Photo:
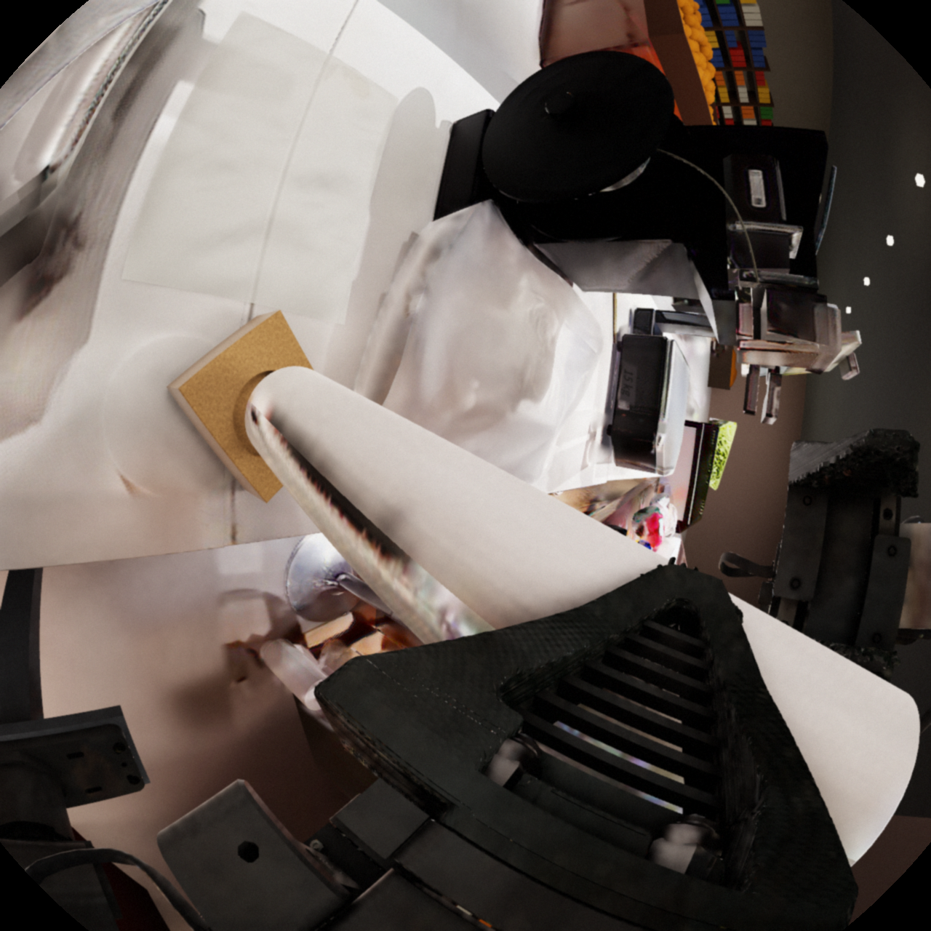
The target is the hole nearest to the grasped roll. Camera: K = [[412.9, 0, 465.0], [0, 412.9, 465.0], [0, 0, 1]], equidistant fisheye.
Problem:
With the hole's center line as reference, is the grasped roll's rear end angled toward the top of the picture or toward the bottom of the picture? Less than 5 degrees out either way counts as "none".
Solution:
Down
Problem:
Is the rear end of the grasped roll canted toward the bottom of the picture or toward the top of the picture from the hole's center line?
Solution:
Down
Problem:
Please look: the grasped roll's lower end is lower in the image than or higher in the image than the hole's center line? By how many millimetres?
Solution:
Higher, 3.1 mm
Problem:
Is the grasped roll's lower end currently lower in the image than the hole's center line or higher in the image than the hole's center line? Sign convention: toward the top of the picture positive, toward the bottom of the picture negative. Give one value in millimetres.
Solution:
3.1
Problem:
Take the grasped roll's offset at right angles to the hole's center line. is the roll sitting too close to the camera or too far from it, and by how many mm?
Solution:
too close to the camera, 6.9 mm
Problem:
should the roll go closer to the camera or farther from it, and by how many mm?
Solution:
farther from the camera, 6.9 mm
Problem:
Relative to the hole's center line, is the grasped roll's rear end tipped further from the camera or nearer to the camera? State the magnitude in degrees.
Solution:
Nearer, 5 degrees
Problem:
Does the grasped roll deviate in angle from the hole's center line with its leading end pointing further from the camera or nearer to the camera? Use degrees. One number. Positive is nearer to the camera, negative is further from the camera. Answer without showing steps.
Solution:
-5
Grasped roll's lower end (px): (290, 414)
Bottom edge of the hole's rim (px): (265, 459)
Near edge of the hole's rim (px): (233, 407)
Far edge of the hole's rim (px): (310, 422)
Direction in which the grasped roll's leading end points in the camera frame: [-0.67, -0.38, 0.64]
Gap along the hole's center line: 37.6 mm
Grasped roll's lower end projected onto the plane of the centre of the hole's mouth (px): (266, 409)
